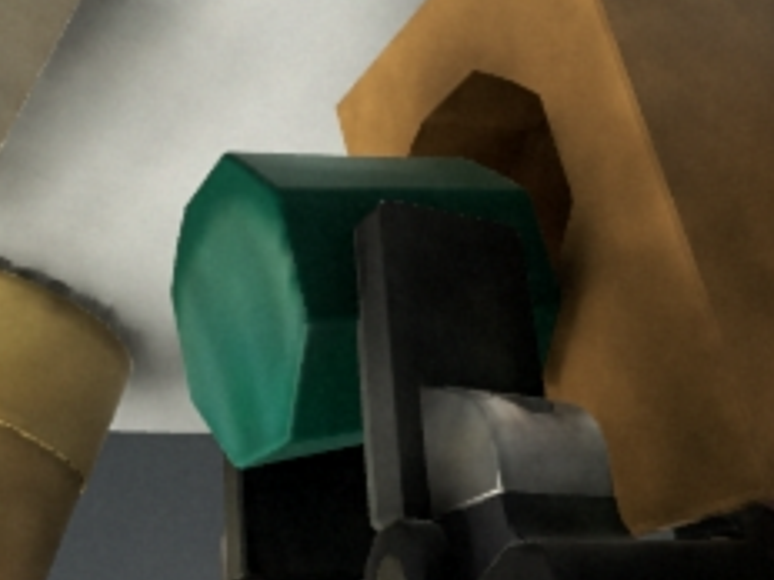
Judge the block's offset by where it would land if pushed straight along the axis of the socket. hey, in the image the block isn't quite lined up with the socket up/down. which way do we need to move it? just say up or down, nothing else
up
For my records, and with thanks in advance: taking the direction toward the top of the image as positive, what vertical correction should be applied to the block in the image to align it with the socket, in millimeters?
+13.6 mm
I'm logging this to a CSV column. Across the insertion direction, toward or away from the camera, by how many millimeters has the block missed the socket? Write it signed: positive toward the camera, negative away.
3.0
